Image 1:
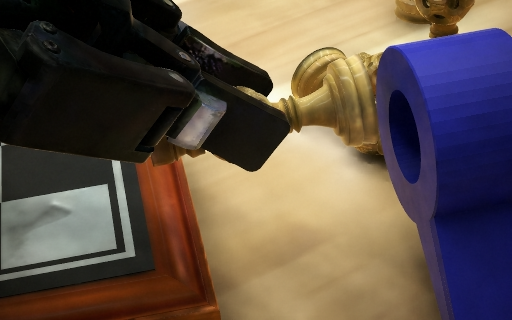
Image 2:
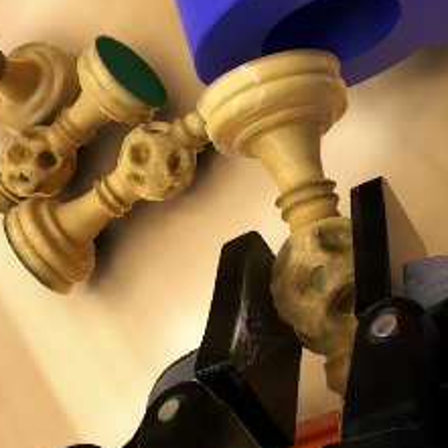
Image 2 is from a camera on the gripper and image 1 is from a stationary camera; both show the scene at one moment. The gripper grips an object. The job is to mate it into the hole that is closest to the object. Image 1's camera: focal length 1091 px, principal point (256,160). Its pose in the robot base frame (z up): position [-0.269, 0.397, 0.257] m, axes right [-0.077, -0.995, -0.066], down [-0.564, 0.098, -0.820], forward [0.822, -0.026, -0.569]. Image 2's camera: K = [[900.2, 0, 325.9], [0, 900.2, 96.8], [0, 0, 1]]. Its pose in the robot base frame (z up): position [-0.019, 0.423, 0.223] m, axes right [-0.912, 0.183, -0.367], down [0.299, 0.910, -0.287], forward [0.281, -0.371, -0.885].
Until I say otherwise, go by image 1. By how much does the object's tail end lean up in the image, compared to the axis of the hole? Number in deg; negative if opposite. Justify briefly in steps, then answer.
Leading end at (364,99)
50 mm back along its center line: (221,131)
If it were straight, that would be at (221,125)
The difference has a component of 6.0 px down in the image
At about 2.99 px/mm, that's 6.0 / 2.99 = 2.0 mm
Its tail end leans asin(2.0 / 50) = 2° that way, so its leading end points up in the image
So: -2
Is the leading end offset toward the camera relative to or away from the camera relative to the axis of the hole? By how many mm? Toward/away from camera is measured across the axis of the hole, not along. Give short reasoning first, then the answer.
Image 1: leading end at (364,99), hole at (404,136)
Image 2: leading end at (269,86), hole at (332,33)
Let g be the gap along the axis, d the offset away from image 1's camera, and s the offset downward in image 1
s ≈ -15.0 mm
In image 1 it looks 10.7 mm out along the axis: 0.96 g + 0.28 d + 0.01 s = 10.7
In image 2 it looks -16.4 mm across the axis (right is positive): -0.69 d + 0.72 s = -16.4
Solving: g = 8.9 mm, d = 8.1 mm
So: away, 8.1 mm
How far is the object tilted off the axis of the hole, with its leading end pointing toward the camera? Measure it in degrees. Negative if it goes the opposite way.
3
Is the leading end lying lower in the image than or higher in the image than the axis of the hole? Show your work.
Leading end at (364,99), hole at (404,136)
Gap along the axis ≈ 8.8 mm
Pushed straight in, it lands at (389,94)
Its miss has a component of 44.3 px up in the image
Scale that way ≈ 2.96 px/mm
Offset = 44.3 / 2.96 = 15.0 mm
So: higher
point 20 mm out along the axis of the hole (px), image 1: (346,147)
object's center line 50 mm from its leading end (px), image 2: (347,316)
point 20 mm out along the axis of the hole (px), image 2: (362,112)
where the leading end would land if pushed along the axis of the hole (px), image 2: (257,51)
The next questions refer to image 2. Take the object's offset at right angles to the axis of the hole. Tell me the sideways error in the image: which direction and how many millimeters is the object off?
Left, 16.6 mm
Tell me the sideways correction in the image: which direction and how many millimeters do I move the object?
Right, 16.6 mm
